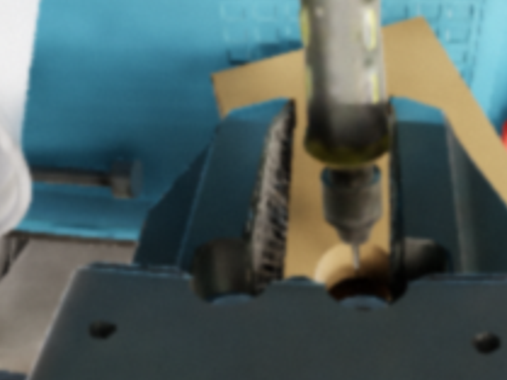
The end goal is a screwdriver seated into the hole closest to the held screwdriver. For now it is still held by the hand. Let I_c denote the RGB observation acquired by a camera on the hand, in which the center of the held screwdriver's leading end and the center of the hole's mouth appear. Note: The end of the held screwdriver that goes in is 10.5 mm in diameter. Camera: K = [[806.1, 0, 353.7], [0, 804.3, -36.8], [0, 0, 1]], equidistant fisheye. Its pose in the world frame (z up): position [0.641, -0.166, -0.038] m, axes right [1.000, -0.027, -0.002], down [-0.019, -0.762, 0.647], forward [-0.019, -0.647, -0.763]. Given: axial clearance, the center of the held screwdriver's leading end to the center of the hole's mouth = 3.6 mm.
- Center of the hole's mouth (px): (356, 276)
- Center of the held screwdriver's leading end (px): (356, 268)
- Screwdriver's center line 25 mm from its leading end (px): (349, 154)
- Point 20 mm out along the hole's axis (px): (353, 222)
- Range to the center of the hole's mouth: 15.4 cm
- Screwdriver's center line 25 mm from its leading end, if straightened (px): (353, 195)
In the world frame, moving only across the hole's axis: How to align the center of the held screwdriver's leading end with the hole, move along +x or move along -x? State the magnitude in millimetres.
0.2 mm -x
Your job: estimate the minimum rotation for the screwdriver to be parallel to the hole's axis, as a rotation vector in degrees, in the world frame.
[22, 0, -2]
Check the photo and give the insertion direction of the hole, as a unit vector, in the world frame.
[0.00, -1.00, 0.00]
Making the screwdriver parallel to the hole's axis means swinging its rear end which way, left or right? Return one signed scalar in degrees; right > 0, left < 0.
1
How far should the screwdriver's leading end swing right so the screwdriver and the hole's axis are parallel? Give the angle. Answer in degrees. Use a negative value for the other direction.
-1
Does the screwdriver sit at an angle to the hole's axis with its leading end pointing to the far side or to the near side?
Near side
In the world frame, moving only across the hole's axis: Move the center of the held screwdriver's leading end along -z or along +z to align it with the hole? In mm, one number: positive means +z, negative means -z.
-0.2
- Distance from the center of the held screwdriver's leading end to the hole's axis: 0.2 mm
